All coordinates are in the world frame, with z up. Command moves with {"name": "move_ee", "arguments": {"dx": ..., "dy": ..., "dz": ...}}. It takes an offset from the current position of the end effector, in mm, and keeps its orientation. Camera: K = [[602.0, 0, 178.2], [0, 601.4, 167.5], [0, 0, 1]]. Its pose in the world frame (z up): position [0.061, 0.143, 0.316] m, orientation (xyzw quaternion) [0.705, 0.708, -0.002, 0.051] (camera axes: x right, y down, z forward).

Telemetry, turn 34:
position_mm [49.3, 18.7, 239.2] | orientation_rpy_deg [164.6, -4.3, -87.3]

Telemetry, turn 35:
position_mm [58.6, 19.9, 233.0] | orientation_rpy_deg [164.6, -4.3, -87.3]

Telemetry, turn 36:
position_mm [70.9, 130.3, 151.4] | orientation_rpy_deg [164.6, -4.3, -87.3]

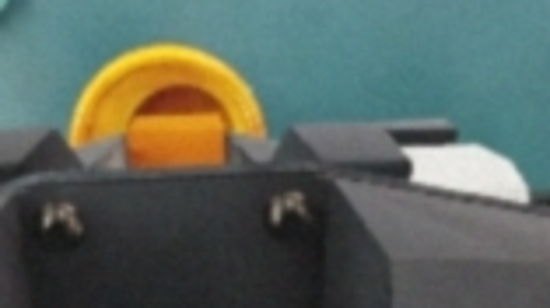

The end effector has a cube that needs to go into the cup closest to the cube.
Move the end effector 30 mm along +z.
{"name": "move_ee", "arguments": {"dx": 0.0, "dy": 0.0, "dz": 30.0}}
